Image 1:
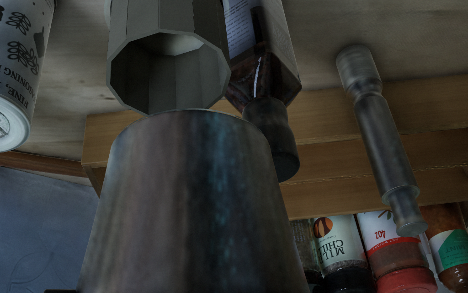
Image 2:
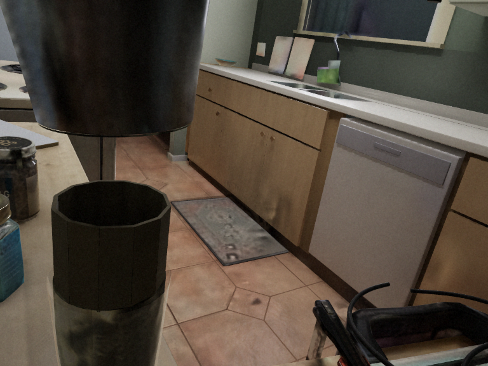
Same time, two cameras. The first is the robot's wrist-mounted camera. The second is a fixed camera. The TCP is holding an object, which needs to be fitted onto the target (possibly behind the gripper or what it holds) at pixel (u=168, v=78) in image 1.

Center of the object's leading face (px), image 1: [191, 156]
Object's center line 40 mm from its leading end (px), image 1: [192, 287]
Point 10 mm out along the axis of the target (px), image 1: [169, 100]
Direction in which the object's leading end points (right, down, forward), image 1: [-0.05, -0.84, 0.54]
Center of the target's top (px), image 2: [114, 200]
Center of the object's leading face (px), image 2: [119, 118]
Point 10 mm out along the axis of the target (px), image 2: [114, 176]
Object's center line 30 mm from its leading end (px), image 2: [113, 20]
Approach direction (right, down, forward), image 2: [-0.15, 0.92, 0.36]
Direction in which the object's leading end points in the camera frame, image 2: [-0.06, 0.93, 0.37]
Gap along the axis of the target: 0.0332 m
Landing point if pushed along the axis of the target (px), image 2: [117, 208]
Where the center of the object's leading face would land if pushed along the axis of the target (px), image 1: [187, 78]
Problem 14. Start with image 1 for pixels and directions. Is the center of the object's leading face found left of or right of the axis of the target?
Right
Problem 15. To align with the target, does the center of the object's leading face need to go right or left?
Left
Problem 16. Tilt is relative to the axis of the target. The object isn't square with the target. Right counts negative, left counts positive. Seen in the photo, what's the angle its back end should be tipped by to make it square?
-2°
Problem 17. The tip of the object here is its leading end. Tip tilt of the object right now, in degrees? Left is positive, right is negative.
-2°
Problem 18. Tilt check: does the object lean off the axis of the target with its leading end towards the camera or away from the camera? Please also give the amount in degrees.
Towards, 5°
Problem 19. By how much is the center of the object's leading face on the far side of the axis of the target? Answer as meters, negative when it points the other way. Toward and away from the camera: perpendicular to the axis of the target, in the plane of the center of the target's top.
0.0003
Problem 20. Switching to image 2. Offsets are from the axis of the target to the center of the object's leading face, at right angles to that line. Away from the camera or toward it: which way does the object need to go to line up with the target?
away
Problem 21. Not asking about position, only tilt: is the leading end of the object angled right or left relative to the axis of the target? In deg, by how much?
Right, 5°
